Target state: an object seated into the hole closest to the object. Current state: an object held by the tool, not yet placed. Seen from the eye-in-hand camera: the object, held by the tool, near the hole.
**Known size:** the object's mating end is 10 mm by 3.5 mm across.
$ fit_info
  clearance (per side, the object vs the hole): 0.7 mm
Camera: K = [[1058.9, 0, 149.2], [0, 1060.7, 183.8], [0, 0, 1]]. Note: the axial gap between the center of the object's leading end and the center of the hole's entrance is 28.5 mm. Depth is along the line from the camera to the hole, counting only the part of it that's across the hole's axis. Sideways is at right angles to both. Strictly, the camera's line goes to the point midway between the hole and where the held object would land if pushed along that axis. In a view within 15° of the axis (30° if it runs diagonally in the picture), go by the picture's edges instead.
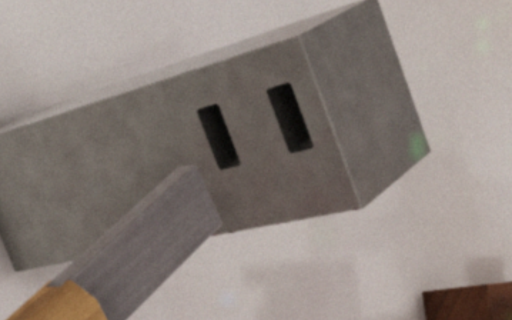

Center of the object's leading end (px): (201, 194)
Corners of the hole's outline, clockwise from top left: (265, 89), (290, 82), (314, 147), (289, 153)
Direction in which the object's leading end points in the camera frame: [0.59, -0.52, 0.62]
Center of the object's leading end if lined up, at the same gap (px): (191, 180)
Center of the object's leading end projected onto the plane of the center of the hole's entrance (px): (298, 130)
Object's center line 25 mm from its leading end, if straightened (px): (91, 266)
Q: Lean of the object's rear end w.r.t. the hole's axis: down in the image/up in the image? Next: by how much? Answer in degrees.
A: Down, 8 deg
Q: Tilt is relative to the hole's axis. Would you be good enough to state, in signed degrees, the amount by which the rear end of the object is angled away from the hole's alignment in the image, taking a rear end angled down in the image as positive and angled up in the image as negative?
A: +8°
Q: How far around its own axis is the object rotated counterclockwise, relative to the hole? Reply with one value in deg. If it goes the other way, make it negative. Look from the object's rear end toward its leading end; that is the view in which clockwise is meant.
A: -5
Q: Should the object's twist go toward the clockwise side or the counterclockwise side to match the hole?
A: counterclockwise
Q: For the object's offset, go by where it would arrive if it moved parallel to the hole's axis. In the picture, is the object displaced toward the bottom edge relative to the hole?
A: Yes
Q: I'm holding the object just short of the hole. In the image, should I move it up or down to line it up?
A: up
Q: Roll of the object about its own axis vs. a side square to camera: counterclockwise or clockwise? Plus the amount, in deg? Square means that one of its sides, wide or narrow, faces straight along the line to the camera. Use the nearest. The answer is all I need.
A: Clockwise, 28 deg
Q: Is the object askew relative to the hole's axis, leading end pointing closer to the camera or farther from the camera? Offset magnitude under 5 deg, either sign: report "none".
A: Closer
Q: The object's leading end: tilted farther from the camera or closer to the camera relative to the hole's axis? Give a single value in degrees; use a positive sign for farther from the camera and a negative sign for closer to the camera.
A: -8
